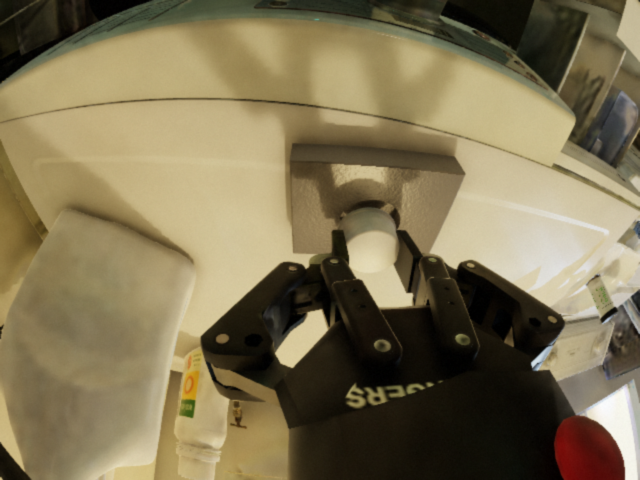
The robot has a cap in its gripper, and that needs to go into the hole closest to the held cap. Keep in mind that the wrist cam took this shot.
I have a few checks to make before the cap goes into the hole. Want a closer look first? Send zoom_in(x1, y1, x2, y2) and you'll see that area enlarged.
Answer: zoom_in(310, 130, 460, 280)
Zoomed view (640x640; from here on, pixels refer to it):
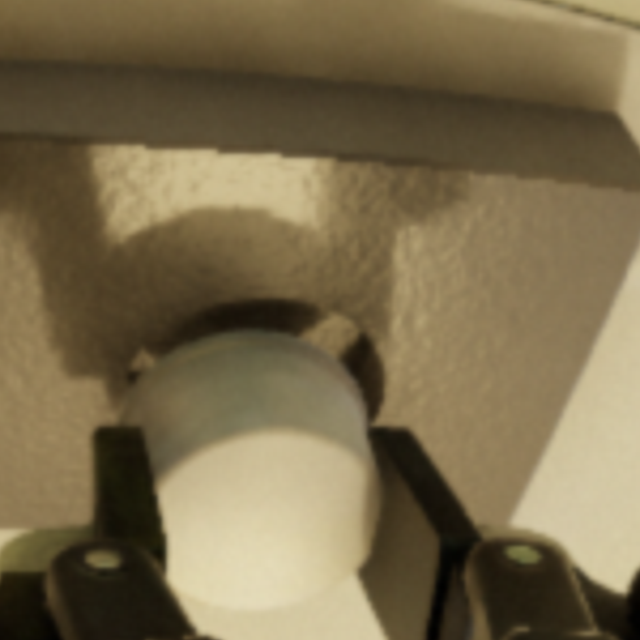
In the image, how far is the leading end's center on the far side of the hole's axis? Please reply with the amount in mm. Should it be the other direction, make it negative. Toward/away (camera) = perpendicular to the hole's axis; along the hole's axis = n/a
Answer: +0.3
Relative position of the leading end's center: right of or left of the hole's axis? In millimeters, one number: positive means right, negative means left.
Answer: -2.8
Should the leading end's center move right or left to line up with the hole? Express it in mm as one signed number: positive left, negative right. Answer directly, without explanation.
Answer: -2.8
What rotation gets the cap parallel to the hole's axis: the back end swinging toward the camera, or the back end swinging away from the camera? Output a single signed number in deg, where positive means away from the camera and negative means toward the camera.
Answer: +9
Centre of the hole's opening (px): (254, 399)
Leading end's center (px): (241, 436)
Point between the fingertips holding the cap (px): (247, 485)
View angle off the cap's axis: 38°
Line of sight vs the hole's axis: 46°
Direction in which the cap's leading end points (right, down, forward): [0.00, -0.63, 0.78]
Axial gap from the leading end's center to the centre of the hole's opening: 6.7 mm
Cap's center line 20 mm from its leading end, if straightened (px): (255, 542)
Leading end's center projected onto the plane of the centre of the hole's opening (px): (236, 403)
